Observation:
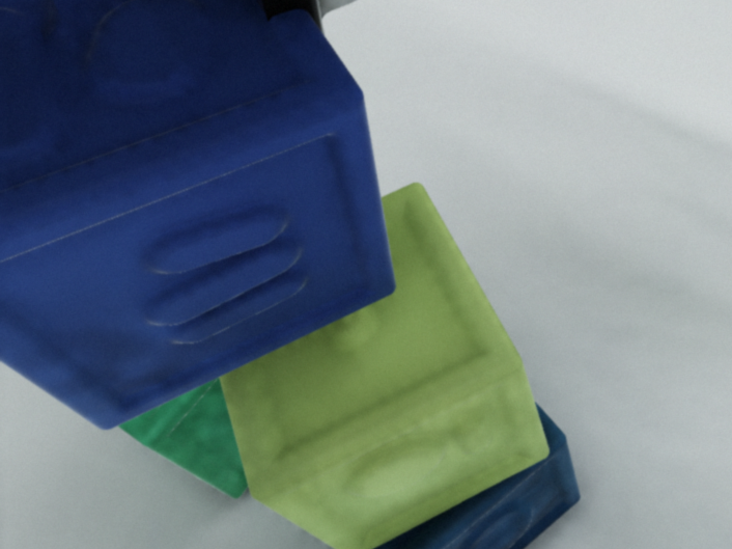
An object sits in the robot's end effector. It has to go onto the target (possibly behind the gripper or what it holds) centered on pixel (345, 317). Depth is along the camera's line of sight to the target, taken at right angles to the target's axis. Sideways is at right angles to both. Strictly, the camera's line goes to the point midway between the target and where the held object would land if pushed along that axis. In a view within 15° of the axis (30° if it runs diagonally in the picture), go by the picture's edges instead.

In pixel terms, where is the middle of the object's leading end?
(208, 250)
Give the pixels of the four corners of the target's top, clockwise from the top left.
(190, 279), (419, 175), (523, 361), (248, 502)
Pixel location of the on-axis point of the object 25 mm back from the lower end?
(157, 167)
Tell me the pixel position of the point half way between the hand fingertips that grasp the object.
(164, 181)
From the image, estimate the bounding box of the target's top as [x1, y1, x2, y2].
[190, 175, 523, 502]
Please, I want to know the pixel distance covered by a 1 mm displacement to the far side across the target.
4.0
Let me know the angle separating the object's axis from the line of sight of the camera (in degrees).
37
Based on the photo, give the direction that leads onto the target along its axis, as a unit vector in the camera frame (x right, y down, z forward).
[0.12, 0.54, 0.83]
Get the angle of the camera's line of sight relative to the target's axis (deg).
37
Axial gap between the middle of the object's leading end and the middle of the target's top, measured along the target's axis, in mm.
15.4 mm
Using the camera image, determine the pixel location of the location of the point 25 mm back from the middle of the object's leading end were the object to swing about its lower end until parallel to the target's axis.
(130, 161)
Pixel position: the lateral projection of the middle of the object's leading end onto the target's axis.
(316, 275)
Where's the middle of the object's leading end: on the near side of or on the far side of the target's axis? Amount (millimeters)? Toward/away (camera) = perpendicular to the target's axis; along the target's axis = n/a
20.7 mm to the far side
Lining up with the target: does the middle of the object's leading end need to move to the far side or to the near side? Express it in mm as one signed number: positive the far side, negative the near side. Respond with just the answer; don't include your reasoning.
-20.7
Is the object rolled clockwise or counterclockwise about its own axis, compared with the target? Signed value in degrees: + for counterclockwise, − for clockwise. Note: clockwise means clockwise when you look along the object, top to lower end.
5
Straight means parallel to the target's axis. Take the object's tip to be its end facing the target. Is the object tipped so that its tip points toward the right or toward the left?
Its tip points toward the left.
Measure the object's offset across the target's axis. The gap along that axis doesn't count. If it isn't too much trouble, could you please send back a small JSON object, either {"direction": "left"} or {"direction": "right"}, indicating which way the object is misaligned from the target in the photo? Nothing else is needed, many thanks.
{"direction": "left"}
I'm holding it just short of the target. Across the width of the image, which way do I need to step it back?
To the right.
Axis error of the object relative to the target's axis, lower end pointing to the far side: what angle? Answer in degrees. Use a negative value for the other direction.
10
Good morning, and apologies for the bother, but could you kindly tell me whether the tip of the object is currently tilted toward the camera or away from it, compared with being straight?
Away
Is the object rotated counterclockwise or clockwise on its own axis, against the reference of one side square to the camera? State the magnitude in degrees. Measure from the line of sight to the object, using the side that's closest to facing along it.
5° clockwise
